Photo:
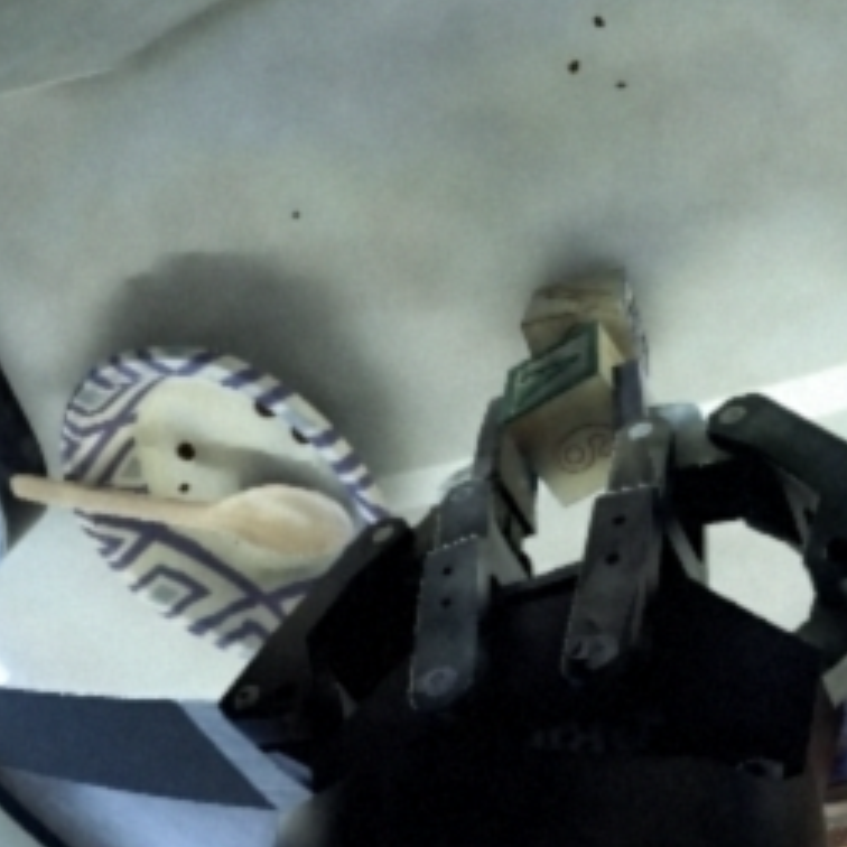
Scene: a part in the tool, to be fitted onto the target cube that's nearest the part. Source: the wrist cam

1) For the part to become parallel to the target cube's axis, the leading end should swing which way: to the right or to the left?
right
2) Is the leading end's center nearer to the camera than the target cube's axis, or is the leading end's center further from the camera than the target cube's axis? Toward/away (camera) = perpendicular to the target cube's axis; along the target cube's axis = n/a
further
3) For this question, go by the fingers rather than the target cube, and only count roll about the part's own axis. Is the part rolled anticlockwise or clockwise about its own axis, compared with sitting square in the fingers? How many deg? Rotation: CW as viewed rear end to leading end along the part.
anticlockwise, 8.5 degrees
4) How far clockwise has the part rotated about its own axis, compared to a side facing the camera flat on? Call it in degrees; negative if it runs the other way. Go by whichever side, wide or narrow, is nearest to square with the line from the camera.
-34.1
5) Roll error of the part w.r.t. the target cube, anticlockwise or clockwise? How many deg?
anticlockwise, 15.8 degrees
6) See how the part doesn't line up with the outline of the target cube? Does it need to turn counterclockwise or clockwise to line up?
clockwise
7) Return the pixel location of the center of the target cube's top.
[585, 359]
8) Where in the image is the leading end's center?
[580, 386]
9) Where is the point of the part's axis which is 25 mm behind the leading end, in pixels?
[578, 433]
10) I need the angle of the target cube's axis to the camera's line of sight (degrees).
26.5 degrees
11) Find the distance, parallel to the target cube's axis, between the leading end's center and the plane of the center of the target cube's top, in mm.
5.4 mm
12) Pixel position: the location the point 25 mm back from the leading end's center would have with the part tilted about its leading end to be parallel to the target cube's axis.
[572, 432]
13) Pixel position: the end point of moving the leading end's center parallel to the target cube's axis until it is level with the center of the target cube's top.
[582, 377]
